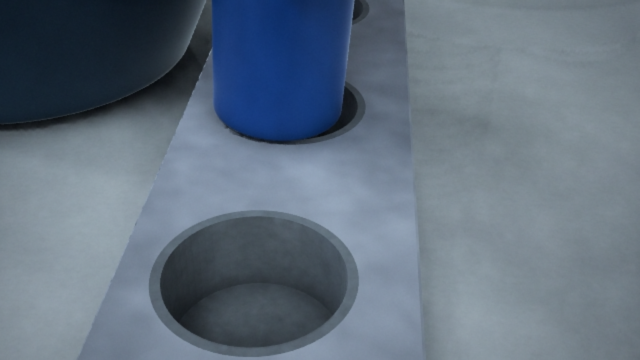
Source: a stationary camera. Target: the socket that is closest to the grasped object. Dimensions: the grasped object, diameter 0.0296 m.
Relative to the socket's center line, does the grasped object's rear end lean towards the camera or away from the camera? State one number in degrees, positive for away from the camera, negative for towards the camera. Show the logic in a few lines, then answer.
Lower end at (277, 105)
20 mm back along its center line: (281, 26)
If it were straight, that would be at (277, 24)
The difference has a component of 1.3 px towards the camera
At about 1.95 px/mm, that's 1.3 / 1.95 = 0.7 mm
Its rear end leans asin(0.7 / 20) = 2° that way, so its lower end points away from the camera
Answer: -2
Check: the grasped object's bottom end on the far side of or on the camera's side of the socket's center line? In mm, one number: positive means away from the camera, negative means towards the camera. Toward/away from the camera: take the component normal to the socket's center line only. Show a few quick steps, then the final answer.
Lower end at (277, 105), socket at (290, 103)
Gap along the axis ≈ 1.3 mm
Pushed straight in, it lands at (277, 110)
Its miss has a component of 6.9 px towards the camera
Scale that way ≈ 2.17 px/mm
Offset = 6.9 / 2.17 = 3.2 mm
Answer: -3.2
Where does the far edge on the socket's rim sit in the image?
(290, 71)
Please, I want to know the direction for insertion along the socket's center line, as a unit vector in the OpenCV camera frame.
[-0.03, 0.81, 0.59]
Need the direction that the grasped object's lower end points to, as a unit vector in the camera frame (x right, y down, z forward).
[-0.08, 0.79, 0.61]
